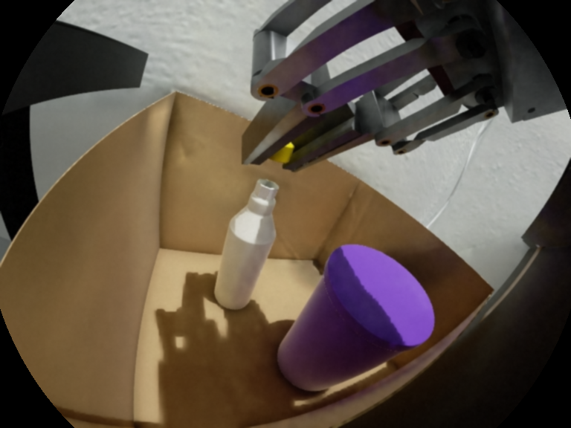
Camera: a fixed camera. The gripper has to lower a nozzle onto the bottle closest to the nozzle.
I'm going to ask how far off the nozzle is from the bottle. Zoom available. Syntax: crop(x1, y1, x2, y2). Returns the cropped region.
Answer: crop(230, 110, 330, 210)
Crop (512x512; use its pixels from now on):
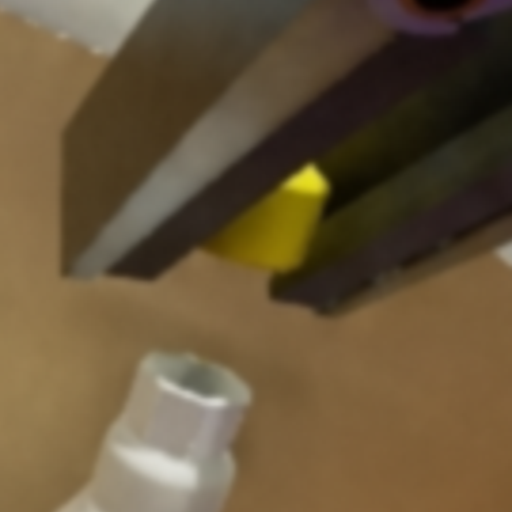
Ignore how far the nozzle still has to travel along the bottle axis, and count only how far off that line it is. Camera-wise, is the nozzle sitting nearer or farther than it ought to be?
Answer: farther
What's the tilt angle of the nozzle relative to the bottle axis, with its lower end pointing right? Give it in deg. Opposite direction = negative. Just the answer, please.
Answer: -0.4
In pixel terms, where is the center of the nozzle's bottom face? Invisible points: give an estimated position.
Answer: [225, 241]
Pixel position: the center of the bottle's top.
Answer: [196, 377]
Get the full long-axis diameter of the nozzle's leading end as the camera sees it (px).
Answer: 157 px
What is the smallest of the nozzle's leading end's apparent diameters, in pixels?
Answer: 37 px
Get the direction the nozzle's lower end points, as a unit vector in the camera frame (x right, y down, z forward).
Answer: [-0.35, 0.82, 0.46]
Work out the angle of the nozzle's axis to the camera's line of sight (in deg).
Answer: 76.3 degrees
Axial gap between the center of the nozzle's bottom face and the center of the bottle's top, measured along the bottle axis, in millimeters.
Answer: 17.5 mm
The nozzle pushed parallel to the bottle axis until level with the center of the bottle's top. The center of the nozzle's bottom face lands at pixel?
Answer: [183, 362]
